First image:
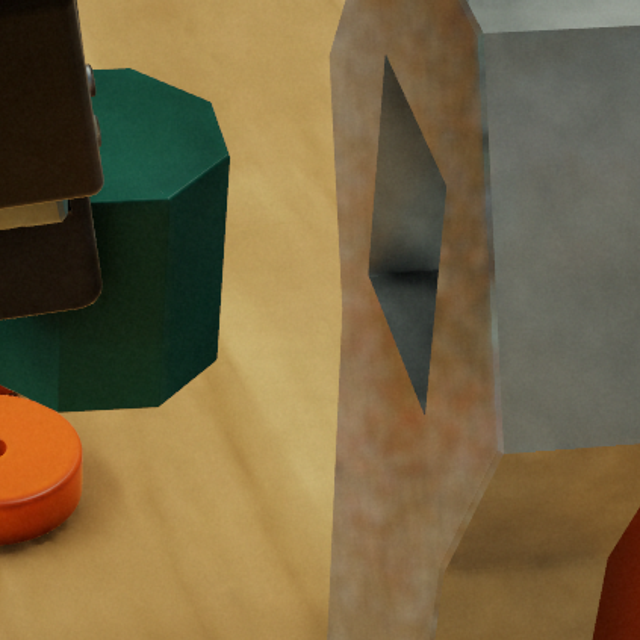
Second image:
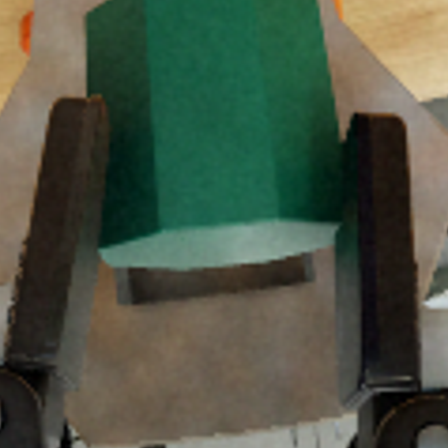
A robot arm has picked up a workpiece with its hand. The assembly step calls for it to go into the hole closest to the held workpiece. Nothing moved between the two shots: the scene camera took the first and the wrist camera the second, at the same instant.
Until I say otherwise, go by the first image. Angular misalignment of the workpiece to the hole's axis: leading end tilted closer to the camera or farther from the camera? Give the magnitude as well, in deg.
0 deg
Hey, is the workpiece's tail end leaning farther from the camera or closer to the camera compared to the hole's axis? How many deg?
0 deg
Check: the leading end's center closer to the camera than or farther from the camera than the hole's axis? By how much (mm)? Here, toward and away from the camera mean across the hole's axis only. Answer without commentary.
3.4 mm farther
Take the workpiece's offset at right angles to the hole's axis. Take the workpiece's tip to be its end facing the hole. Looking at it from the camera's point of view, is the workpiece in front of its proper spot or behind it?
behind
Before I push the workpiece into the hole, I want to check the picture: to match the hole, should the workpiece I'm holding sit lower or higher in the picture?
lower
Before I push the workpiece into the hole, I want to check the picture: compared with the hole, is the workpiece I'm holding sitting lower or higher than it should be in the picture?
higher
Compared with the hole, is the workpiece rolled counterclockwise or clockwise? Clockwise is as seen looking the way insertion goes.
Clockwise
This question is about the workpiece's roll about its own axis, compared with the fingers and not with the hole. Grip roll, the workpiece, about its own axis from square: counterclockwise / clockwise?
Counterclockwise
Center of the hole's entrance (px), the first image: (404, 233)
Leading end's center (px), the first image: (215, 232)
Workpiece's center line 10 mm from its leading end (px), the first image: (151, 236)
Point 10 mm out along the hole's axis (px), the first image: (342, 237)
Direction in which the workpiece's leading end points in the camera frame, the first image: [0.98, -0.06, 0.19]
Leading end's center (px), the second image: (216, 161)
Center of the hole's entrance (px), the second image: (204, 200)
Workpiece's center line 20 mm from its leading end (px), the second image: (211, 128)
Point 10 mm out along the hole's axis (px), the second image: (201, 190)
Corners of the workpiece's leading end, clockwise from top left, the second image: (158, 68), (256, 58), (281, 259), (173, 270)
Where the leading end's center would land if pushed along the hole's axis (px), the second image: (222, 197)
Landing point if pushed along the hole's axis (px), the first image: (399, 221)
